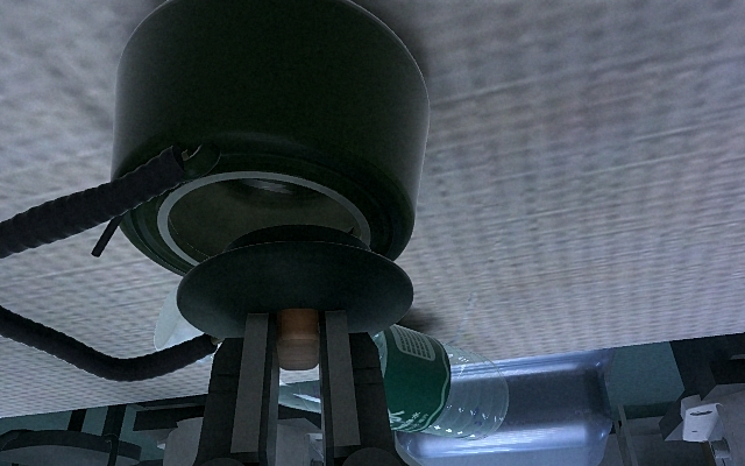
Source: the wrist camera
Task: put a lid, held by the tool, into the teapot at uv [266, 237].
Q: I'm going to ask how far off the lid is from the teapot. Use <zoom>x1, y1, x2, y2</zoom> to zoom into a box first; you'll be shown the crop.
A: <zoom>60, 20, 480, 440</zoom>
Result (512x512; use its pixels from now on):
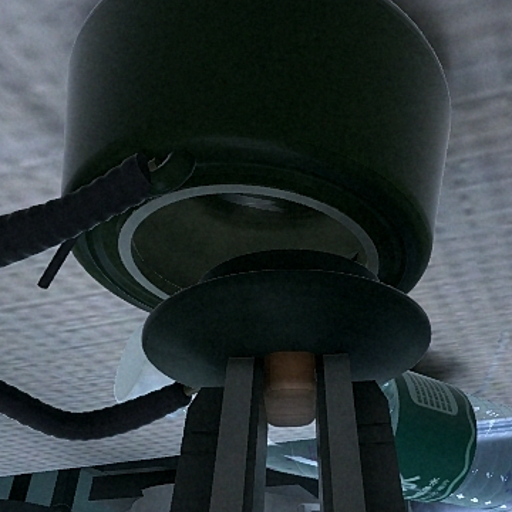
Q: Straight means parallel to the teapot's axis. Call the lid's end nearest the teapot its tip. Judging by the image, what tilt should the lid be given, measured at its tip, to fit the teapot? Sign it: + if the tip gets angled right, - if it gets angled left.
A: 3.6°
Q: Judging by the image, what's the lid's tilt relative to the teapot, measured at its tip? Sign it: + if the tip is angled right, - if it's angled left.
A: -3.6°
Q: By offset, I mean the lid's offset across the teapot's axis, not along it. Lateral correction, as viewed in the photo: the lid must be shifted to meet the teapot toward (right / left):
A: Left
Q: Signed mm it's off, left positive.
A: -9.3 mm
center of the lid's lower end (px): (290, 297)
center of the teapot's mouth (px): (252, 265)
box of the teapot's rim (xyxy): [130, 193, 367, 319]
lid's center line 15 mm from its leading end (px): (290, 359)
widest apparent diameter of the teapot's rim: 240 px
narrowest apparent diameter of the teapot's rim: 124 px
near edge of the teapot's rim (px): (255, 194)
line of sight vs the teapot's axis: 58.4°
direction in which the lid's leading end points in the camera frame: [-0.07, -0.85, 0.52]
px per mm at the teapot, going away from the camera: 2.3
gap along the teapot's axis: 8.5 mm
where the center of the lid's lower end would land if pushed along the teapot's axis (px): (292, 265)
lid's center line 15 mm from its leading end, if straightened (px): (286, 358)
